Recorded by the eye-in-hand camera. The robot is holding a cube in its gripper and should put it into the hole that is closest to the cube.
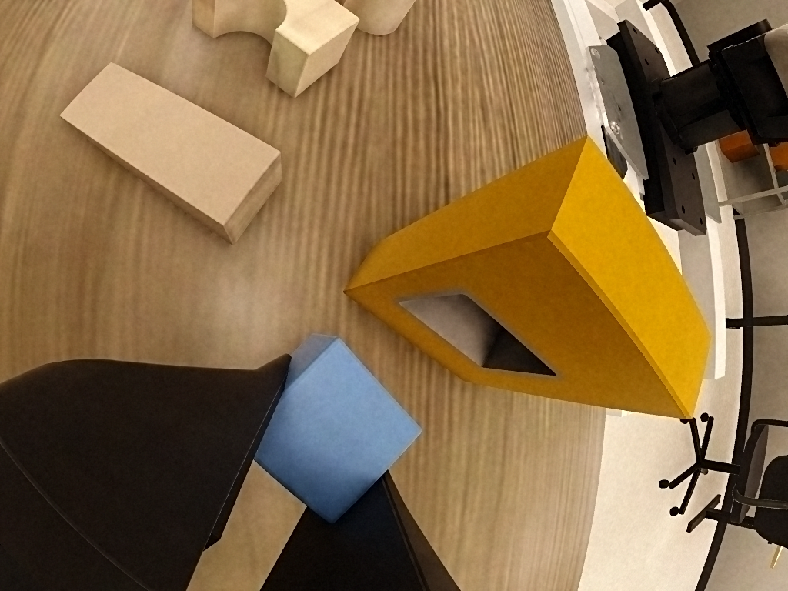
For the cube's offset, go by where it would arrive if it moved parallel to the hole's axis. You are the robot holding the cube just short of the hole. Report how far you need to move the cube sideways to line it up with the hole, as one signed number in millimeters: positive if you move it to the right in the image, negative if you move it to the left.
+19.2 mm
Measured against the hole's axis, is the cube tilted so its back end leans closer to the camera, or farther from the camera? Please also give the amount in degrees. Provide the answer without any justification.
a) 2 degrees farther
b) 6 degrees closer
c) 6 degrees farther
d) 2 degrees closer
b
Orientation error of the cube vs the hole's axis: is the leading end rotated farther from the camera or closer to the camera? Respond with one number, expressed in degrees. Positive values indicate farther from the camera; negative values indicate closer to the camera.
6
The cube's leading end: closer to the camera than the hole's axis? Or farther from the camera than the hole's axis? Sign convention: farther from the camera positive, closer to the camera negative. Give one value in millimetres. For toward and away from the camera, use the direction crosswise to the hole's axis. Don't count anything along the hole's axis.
-1.7
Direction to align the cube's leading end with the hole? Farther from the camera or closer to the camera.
farther
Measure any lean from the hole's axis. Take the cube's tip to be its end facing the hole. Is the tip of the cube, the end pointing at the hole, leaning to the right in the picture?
Yes
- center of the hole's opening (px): (474, 338)
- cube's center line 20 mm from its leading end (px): (305, 435)
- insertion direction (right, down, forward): [0.51, -0.81, 0.29]
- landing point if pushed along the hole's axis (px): (412, 300)
